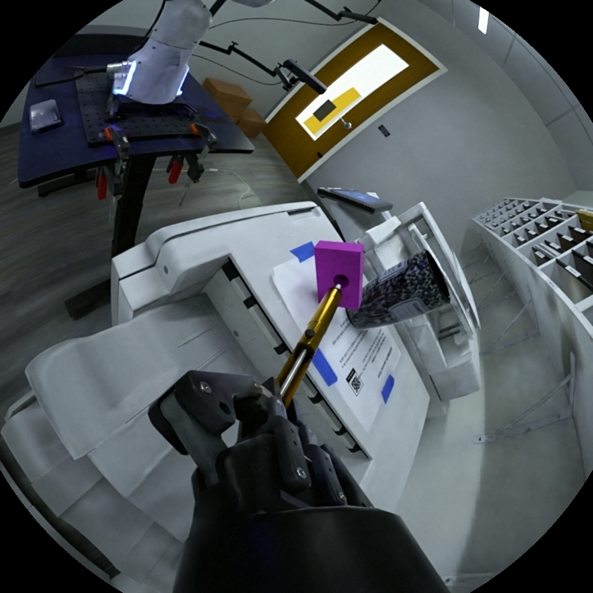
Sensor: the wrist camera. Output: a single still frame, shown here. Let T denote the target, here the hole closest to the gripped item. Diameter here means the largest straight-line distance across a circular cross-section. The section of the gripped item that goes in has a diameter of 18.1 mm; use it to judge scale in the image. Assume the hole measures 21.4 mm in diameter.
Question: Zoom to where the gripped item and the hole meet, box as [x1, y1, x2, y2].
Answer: [280, 250, 380, 350]
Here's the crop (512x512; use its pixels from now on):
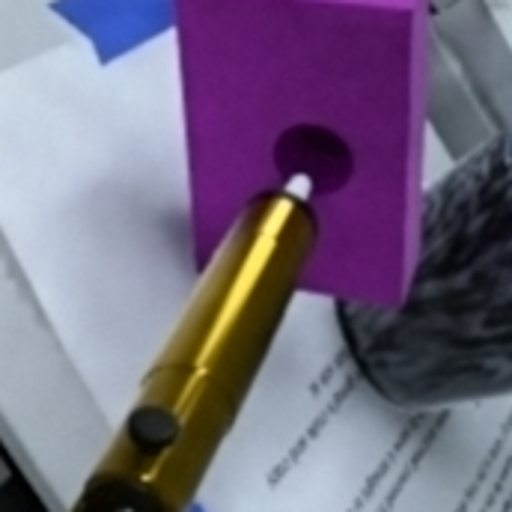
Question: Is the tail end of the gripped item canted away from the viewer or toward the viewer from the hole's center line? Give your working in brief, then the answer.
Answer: If it were straight, the gripped item would be seen about 37° from end-on
It's seen about 31° from end-on
Its tail end leans 37 - 31 = 6° toward the viewer, so its leading end points away from the viewer
Answer: toward
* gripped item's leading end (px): [301, 184]
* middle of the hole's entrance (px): [313, 160]
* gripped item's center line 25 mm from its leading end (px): [275, 233]
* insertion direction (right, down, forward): [0.40, -0.57, 0.71]
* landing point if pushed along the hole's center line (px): [312, 160]
